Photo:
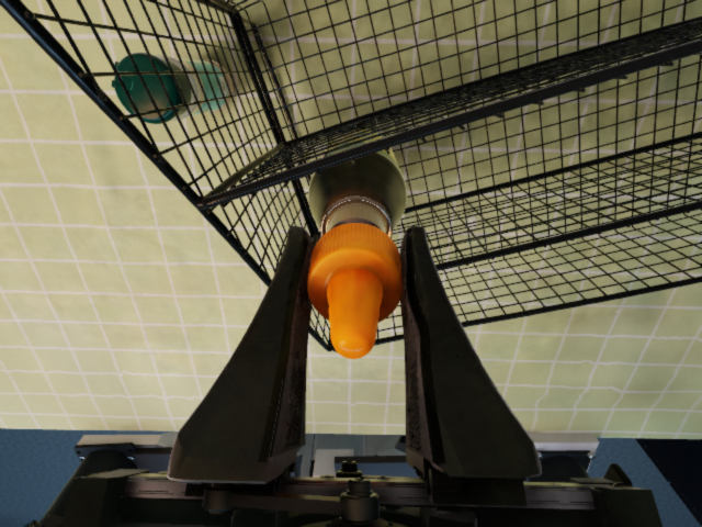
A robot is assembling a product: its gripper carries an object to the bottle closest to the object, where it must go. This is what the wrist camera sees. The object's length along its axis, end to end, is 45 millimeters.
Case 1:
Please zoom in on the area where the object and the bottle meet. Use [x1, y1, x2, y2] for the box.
[300, 160, 570, 430]
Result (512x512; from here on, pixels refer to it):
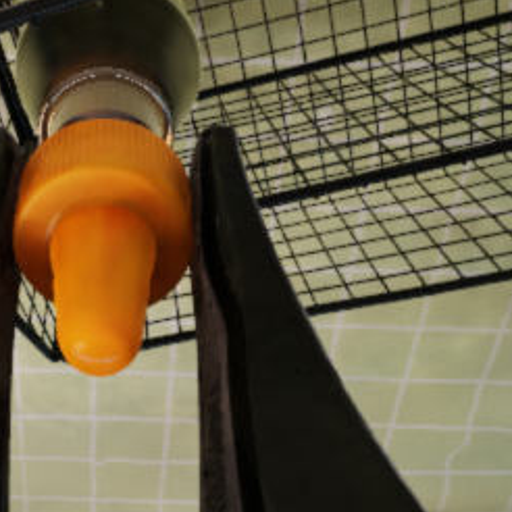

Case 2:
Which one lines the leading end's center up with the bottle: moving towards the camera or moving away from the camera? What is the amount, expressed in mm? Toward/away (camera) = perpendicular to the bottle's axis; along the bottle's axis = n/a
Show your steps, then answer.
Leading end at (104, 195), bottle at (105, 140)
Gap along the axis ≈ 31.3 mm
Pushed straight on, it lands at (106, 132)
Its miss has a component of 7.9 px towards the camera
Scale that way ≈ 4.07 px/mm
Offset = 7.9 / 4.07 = 1.9 mm
So: Away, 1.9 mm

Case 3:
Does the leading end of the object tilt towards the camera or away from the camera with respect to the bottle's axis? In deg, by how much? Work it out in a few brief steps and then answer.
Leading end at (104, 195)
30 mm back along its center line: (101, 291)
If it were straight, that would be at (101, 288)
The difference has a component of 3.0 px away from the camera
At about 5.57 px/mm, that's 3.0 / 5.57 = 0.5 mm
Its back end leans asin(0.5 / 30) = 1° that way, so its leading end points towards the camera
So: Towards, 1°

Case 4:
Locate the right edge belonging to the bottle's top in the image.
(162, 141)

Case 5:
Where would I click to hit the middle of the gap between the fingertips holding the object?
(104, 152)

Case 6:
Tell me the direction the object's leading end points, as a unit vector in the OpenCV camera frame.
[0.03, -0.48, 0.88]

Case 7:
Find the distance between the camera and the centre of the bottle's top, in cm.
15.6 cm

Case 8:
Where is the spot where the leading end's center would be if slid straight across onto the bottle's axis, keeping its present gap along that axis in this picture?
(103, 204)
